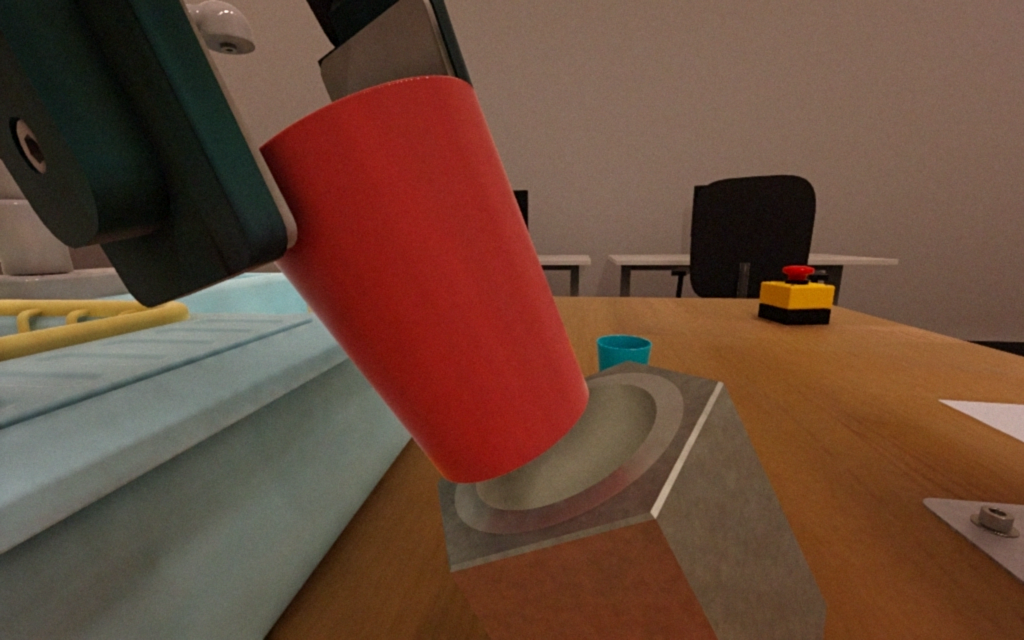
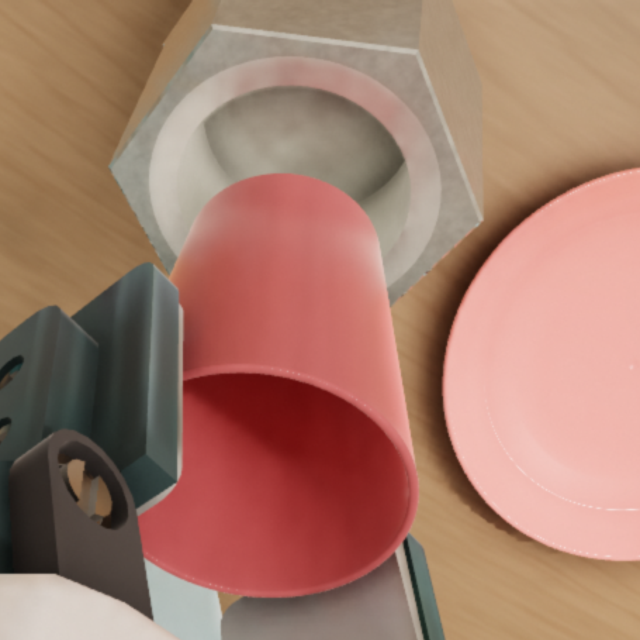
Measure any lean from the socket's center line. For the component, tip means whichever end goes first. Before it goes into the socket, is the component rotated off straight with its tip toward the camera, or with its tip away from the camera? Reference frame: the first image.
It's rotated with its tip away from the camera.

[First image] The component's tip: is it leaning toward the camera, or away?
away

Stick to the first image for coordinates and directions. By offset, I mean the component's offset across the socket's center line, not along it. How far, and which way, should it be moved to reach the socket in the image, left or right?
7 mm right

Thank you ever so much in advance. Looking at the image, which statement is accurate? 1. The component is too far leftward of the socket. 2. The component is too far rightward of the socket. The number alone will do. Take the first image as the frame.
1

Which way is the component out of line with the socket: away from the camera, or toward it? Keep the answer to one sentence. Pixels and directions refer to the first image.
It is out of line toward the camera.

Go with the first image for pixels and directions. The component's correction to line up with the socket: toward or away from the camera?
Away
